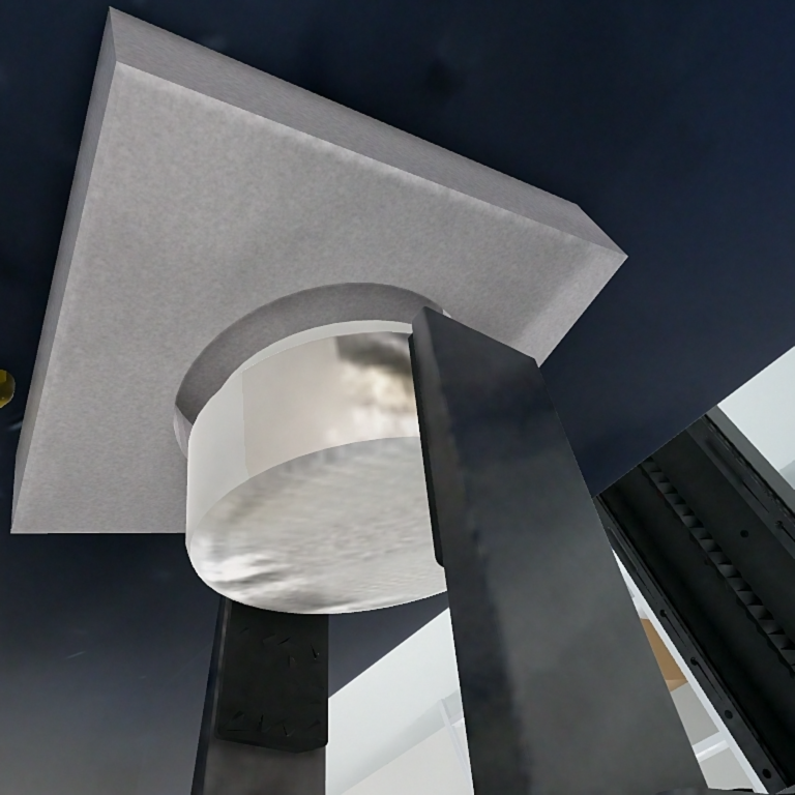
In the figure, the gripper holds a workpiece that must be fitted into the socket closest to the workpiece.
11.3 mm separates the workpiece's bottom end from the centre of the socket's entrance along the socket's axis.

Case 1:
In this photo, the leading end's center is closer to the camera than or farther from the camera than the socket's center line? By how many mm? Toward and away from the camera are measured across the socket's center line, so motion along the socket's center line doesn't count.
closer, 5.2 mm

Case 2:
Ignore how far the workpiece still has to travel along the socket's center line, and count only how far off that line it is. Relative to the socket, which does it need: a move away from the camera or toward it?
away

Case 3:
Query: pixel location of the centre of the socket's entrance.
[330, 405]

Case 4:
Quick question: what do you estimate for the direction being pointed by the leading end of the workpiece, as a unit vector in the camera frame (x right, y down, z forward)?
[-0.17, -0.76, 0.62]

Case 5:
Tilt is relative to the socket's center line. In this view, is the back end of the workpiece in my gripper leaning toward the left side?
Yes

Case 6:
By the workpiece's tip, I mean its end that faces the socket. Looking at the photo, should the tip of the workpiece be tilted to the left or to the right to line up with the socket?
To the left.

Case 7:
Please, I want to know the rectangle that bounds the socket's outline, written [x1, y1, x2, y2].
[173, 282, 468, 497]

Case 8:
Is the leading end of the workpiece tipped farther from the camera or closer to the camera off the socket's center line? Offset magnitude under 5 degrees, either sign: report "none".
none

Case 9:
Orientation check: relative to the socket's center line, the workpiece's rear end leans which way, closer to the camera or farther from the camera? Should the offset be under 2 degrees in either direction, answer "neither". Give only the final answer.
neither

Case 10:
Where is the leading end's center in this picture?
[354, 421]

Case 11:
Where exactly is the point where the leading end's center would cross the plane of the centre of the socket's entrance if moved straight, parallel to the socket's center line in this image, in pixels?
[340, 386]

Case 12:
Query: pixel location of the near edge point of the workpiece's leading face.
[319, 326]

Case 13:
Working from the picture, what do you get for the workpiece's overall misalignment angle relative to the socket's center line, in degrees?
9.7 degrees
